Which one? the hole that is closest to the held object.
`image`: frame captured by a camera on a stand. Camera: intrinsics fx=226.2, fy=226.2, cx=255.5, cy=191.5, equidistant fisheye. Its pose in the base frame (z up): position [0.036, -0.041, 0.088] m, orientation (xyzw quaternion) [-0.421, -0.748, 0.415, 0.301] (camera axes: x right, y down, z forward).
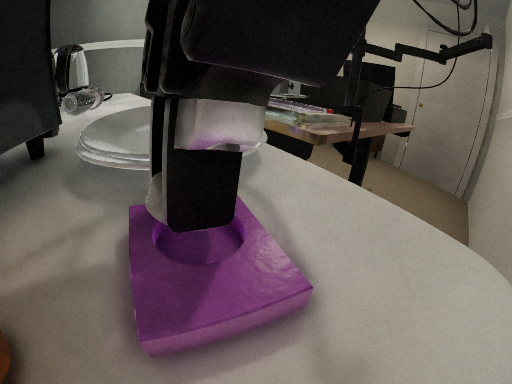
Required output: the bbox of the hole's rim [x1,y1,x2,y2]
[152, 205, 245, 264]
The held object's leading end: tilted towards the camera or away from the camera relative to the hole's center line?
Towards
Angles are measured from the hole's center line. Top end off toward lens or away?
away
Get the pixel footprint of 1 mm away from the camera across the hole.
1.7
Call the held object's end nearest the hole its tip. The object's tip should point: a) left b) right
b
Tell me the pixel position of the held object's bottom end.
(182, 209)
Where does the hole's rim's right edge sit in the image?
(243, 226)
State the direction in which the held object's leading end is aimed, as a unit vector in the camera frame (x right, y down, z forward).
[-0.34, 0.89, 0.30]
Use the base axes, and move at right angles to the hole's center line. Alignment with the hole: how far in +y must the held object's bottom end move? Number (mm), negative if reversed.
9.0
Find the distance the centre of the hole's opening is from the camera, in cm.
8.3 cm
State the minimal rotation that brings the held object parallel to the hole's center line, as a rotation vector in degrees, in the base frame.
[8, 15, 0]
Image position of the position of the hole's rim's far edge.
(195, 205)
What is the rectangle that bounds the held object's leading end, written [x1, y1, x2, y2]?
[145, 191, 218, 231]
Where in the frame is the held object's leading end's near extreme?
(183, 230)
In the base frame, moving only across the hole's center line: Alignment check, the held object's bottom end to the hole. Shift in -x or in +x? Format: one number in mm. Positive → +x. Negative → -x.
1.6
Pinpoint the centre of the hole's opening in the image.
(198, 230)
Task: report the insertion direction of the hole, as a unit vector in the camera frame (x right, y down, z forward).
[-0.10, 0.87, 0.47]
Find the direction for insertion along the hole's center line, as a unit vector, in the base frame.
[0.00, 0.00, -1.00]
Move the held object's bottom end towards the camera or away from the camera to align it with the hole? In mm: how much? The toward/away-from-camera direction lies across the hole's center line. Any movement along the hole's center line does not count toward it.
Towards, 7.4 mm
